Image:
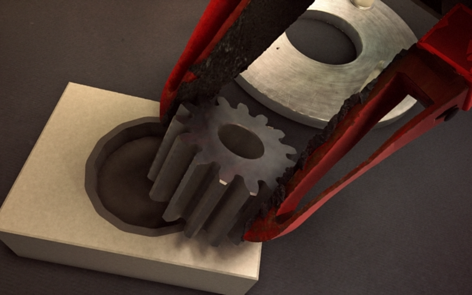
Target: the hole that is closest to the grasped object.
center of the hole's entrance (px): (156, 170)
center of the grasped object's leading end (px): (208, 192)
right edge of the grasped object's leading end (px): (262, 209)
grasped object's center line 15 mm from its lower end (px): (226, 163)
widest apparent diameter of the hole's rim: 123 px
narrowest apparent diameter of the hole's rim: 106 px
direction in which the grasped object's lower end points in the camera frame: [-0.44, 0.70, 0.57]
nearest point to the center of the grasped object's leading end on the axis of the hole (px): (156, 159)
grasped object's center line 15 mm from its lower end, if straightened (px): (213, 171)
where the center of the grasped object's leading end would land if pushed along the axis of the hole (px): (205, 202)
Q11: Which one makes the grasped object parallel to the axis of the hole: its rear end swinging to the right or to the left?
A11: left
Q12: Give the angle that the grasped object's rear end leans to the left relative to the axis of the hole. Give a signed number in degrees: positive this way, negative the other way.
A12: -16
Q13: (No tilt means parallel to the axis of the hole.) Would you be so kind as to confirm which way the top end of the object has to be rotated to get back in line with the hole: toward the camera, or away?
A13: Toward
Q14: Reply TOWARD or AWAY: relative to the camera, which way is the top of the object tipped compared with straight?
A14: AWAY
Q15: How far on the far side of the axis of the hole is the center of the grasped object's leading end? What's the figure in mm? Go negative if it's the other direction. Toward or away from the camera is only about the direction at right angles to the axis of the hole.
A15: -11
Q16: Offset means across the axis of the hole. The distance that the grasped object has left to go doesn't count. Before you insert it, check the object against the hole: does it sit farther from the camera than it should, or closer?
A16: Closer
